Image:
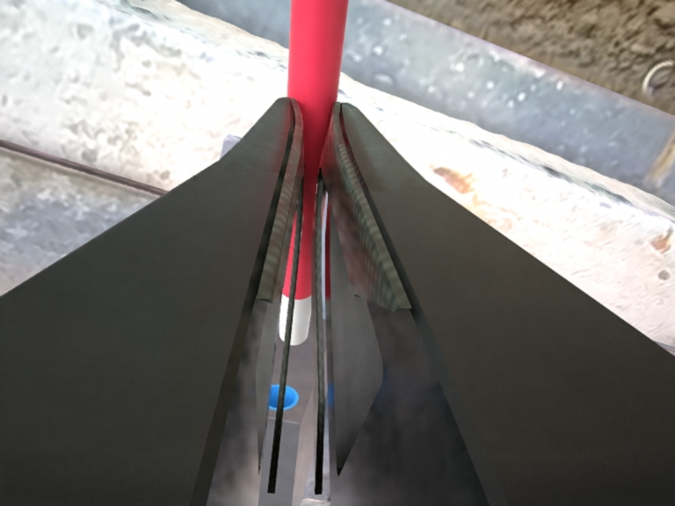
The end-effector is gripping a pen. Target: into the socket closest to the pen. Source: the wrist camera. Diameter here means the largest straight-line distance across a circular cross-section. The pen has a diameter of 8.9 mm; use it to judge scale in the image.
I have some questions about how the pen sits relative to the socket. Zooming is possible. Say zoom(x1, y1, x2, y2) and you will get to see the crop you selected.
zoom(120, 190, 410, 480)
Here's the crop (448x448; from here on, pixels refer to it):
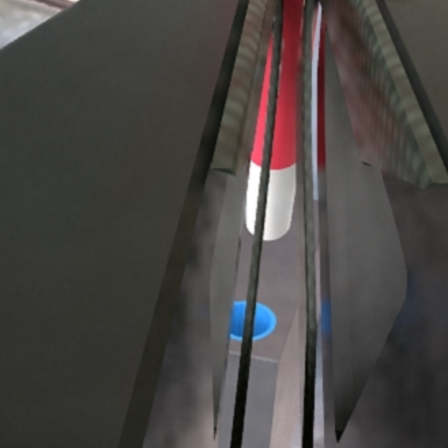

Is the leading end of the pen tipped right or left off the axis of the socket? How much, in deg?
1° right

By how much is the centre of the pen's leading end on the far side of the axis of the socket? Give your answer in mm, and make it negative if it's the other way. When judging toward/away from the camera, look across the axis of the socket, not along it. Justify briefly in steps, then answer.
Leading end at [267, 225], socket at [245, 320]
Gap along the axis ≈ 23.4 mm
Pushed straight in, it lands at [258, 330]
Its miss has a component of 9.1 px to the near side
Scale that way ≈ 3.46 px/mm
Offset = 9.1 / 3.46 = 2.6 mm
Answer: -2.6

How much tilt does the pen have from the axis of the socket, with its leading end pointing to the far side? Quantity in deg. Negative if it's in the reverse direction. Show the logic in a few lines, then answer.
If it were straight, the pen would be seen about 58° from end-on
It's seen about 37° from end-on
Its rear end leans 58 - 37 = 21° to the near side, so its leading end points to the far side
Answer: +21
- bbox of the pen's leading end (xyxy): [245, 207, 289, 243]
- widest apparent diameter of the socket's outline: 51 px
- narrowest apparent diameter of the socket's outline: 33 px
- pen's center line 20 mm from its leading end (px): [274, 149]
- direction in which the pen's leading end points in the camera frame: [-0.11, 0.72, 0.68]
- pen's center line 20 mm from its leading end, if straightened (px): [277, 123]
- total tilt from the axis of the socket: 21°
